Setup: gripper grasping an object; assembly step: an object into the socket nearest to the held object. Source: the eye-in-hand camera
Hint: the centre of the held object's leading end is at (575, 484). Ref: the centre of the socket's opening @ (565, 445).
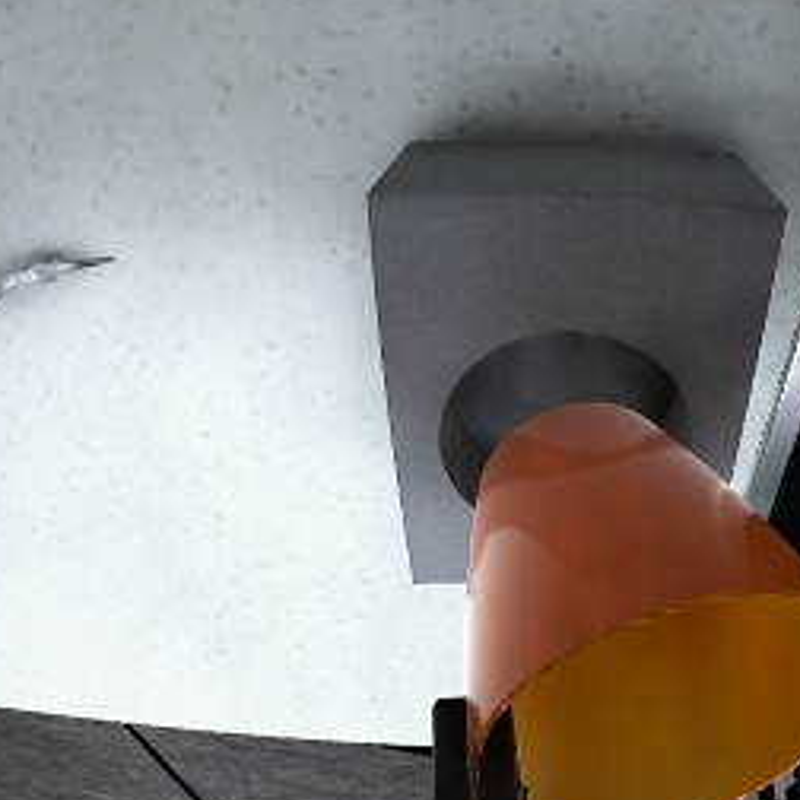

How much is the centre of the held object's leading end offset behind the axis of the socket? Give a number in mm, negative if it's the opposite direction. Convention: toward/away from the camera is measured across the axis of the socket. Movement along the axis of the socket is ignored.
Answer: 7.2

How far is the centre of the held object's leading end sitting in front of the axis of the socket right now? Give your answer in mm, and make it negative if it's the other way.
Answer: -7.2

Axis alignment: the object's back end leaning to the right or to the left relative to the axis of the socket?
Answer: Right

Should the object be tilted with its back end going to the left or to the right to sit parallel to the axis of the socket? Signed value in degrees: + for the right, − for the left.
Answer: -13

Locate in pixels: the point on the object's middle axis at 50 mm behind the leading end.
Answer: (634, 627)

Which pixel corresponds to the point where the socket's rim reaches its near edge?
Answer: (560, 331)

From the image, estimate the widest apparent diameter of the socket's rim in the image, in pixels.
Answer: 254 px

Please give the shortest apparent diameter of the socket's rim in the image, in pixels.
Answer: 207 px

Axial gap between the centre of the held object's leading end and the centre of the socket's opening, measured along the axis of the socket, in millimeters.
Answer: 7.3 mm

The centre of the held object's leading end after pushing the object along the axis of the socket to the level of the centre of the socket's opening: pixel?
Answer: (574, 466)

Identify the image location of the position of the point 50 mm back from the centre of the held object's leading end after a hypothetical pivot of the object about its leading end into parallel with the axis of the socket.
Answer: (583, 633)

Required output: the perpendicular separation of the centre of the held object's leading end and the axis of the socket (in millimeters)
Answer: 7.4 mm
